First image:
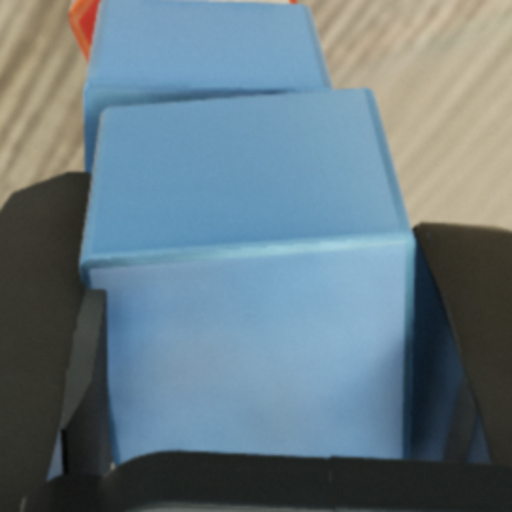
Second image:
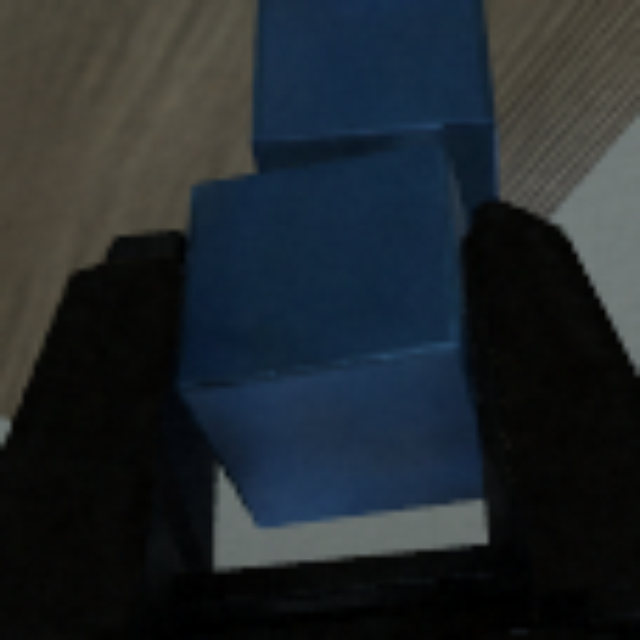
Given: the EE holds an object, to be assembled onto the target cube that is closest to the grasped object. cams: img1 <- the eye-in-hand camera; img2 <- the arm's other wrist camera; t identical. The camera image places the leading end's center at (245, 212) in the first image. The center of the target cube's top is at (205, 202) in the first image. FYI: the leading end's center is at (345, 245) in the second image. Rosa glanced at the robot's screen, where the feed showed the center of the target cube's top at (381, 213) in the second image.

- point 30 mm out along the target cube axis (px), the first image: (210, 353)
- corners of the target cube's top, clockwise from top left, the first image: (81, 80), (339, 89), (314, 309), (84, 303)
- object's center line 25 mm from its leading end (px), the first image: (254, 352)
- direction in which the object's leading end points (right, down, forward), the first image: [-0.01, -0.59, 0.81]
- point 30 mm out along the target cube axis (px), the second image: (388, 429)
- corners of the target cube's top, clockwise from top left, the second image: (245, 141), (498, 122), (501, 276), (282, 291)
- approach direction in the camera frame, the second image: [-0.01, -0.81, 0.59]
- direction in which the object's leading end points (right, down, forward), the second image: [-0.01, -0.77, 0.64]
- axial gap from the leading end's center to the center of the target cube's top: 3.7 mm
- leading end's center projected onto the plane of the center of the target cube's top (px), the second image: (345, 220)
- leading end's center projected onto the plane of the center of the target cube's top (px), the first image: (244, 196)

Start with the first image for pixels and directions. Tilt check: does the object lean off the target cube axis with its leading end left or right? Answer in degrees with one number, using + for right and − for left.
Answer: 1

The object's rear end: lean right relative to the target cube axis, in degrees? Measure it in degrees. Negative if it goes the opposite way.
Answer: -1

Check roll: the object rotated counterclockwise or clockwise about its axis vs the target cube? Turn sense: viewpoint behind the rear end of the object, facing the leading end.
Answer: counterclockwise

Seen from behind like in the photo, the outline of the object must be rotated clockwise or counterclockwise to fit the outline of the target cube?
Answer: clockwise

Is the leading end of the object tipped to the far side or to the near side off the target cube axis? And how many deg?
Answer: near side, 4 degrees

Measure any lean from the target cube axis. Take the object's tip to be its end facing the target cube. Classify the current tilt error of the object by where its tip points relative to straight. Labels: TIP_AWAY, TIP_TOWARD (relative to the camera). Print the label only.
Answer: TIP_TOWARD

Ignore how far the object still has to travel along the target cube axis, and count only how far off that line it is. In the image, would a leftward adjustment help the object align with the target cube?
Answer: Yes

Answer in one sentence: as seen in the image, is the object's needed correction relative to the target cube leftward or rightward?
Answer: Its needed correction is leftward.

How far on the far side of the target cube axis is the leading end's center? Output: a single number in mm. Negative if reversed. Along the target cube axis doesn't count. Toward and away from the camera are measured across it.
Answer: -0.4

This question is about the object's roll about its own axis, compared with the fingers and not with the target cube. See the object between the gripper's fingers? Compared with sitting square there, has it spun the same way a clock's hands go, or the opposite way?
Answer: It has spun the opposite way to a clock's hands, by 7°.

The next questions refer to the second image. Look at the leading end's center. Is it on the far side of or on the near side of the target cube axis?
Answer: far side

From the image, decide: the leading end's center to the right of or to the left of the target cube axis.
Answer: left
